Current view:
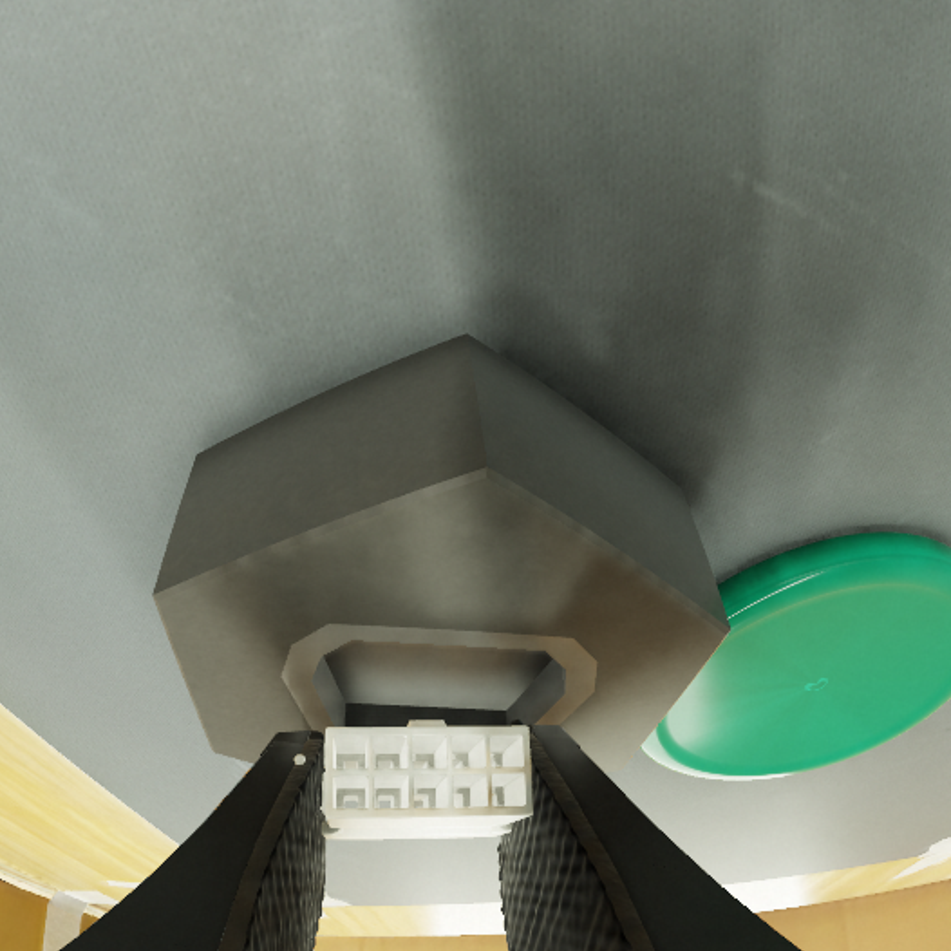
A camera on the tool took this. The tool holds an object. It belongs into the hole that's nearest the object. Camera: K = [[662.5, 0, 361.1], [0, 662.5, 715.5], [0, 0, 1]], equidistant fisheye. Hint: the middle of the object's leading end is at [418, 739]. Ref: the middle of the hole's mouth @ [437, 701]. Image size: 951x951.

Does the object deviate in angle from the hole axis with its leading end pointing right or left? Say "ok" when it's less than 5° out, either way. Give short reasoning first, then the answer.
Leading end at [418, 739]
10 mm back along its center line: [419, 819]
If it were straight, that would be at [417, 814]
The difference has a component of 1.9 px right
At about 8.32 px/mm, that's 1.9 / 8.32 = 0.2 mm
Its tail end leans asin(0.2 / 10) = 1° that way, so its leading end points left
Final answer: ok

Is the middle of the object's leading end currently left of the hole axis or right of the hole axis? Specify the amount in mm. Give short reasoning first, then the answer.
Leading end at [418, 739], hole at [437, 701]
Gap along the axis ≈ 8.8 mm
Pushed straight in, it lands at [418, 679]
Its miss has a component of 19.1 px left
Scale that way ≈ 7.39 px/mm
Offset = 19.1 / 7.39 = 2.6 mm
Final answer: 2.6 mm left

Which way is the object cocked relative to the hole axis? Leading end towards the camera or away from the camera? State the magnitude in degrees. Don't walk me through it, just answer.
15° towards

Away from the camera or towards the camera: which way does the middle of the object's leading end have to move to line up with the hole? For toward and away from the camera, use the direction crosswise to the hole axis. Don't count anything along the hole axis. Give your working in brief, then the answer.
Leading end at [418, 739], hole at [437, 701]
Gap along the axis ≈ 8.8 mm
Pushed straight in, it lands at [418, 679]
Its miss has a component of 22.9 px towards the camera
Scale that way ≈ 3.86 px/mm
Offset = 22.9 / 3.86 = 5.9 mm
Final answer: away
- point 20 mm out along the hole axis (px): [438, 839]
